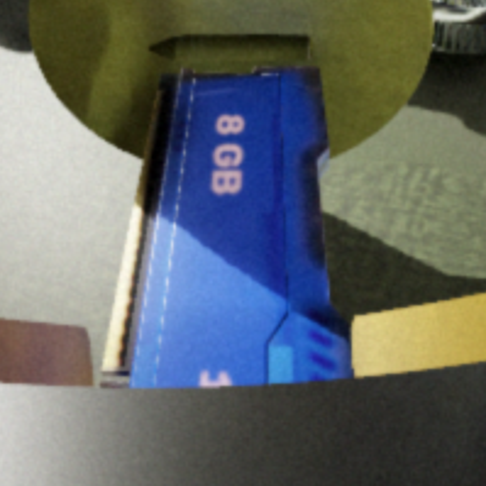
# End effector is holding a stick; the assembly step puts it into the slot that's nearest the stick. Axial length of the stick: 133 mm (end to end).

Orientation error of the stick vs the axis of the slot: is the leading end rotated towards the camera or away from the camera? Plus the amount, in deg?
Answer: away, 11°

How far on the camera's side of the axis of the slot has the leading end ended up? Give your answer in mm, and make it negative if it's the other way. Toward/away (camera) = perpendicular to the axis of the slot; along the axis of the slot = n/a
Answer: -5.6

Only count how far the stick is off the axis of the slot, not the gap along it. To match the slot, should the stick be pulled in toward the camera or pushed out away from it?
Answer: Pulled in

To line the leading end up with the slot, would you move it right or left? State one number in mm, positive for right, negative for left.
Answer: -2.1

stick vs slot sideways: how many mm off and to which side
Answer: 2.1 mm, right

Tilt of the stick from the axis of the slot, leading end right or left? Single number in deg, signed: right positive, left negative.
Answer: 1

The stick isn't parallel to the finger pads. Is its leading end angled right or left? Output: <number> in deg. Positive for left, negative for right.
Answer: -4
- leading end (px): (239, 76)
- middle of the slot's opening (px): (229, 48)
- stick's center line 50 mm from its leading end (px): (231, 239)
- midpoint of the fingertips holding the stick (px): (222, 373)
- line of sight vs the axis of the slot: 41°
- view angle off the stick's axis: 32°
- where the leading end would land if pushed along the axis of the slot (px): (239, 68)
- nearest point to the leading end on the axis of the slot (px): (229, 55)
